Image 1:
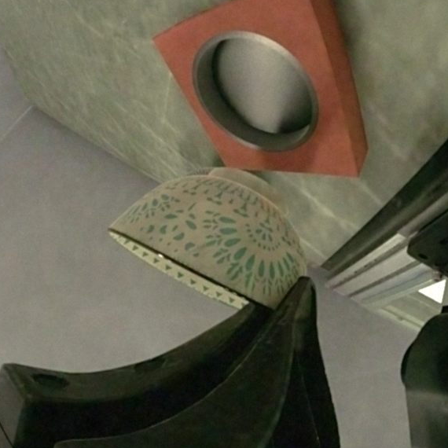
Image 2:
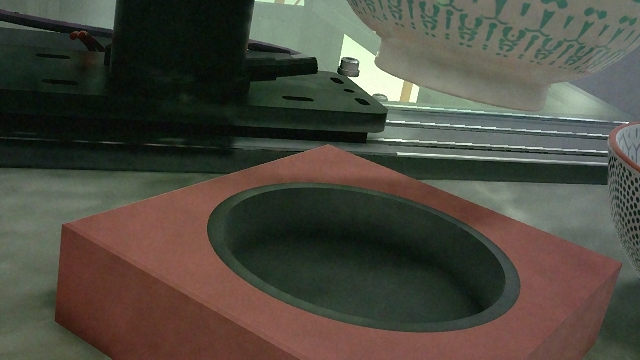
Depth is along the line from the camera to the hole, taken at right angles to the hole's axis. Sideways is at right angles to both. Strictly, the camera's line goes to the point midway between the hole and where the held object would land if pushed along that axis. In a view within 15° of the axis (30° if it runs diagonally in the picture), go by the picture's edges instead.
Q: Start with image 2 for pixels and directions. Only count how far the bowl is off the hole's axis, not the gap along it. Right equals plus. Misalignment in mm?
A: 16.0 mm
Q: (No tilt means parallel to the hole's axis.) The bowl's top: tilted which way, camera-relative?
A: Away from the camera.
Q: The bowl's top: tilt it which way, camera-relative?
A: Toward the camera.
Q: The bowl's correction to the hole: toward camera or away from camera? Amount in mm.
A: Toward camera, 40.0 mm.
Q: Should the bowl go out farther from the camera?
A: No
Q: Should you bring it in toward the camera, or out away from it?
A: In toward the camera
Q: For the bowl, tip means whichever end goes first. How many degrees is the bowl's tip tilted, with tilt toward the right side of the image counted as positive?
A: -2.7°
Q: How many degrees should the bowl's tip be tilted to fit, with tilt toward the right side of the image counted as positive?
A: 2.7°
